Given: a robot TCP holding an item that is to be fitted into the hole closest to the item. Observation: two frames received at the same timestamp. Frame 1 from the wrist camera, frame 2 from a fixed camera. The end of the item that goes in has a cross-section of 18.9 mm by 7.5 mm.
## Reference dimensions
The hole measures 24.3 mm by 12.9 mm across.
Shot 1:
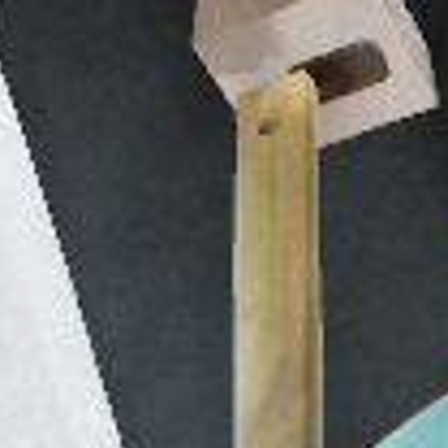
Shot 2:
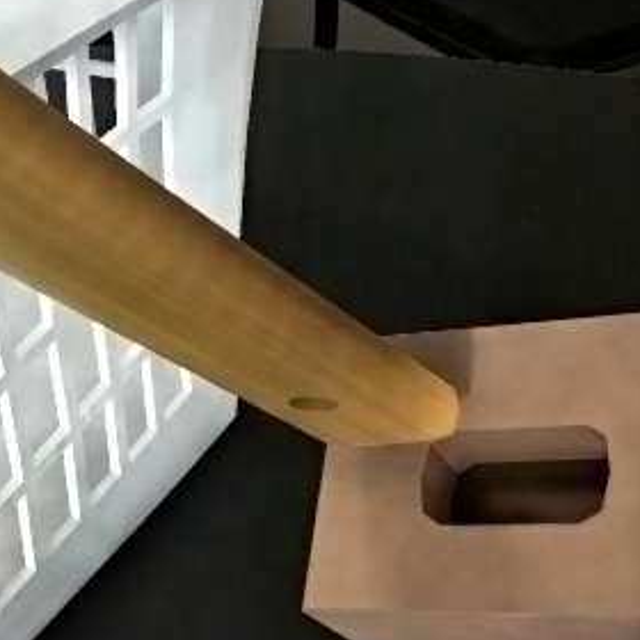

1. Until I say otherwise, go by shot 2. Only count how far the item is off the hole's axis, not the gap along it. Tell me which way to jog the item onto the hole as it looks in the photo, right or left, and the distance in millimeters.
Right, 12.7 millimeters

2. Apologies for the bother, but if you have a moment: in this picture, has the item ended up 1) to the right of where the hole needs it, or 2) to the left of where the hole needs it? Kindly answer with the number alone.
2

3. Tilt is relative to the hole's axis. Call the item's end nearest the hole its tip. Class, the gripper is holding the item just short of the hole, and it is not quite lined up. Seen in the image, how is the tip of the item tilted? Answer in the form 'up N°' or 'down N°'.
up 7°

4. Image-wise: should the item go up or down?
Down

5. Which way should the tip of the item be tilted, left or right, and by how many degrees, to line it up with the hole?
Left, 5 degrees

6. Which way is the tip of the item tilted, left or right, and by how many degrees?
Right, 5 degrees

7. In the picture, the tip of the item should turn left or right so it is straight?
left
